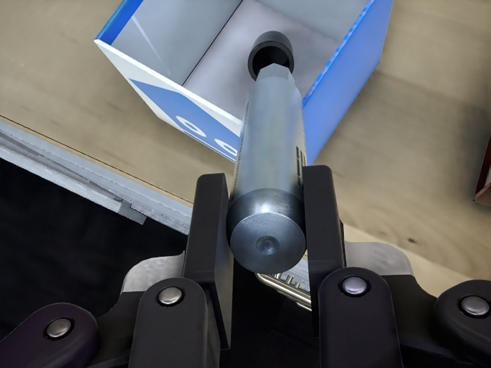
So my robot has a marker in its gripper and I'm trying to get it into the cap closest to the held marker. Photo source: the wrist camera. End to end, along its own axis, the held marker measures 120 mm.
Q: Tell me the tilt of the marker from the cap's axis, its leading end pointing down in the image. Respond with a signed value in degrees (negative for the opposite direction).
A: -4
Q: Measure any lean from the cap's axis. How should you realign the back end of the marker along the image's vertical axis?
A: Tilt it up
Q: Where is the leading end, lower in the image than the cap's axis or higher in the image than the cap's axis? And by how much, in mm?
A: Higher, 0.6 mm
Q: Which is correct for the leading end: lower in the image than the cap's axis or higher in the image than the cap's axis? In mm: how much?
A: Higher, 0.6 mm
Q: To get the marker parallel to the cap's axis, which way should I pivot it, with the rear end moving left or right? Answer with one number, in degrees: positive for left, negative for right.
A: 0
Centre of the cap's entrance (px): (270, 64)
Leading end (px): (274, 82)
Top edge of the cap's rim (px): (271, 45)
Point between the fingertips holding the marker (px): (268, 204)
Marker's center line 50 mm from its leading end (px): (272, 129)
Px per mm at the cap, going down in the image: 2.1
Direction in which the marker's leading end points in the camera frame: [0.06, -0.48, 0.87]
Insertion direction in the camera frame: [0.07, -0.42, 0.91]
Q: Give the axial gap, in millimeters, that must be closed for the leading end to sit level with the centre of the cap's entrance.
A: Unclear from nearly end-on: about 14 to 41 mm. A side view would help.
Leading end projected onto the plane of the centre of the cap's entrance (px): (276, 63)
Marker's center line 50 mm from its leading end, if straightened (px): (271, 120)
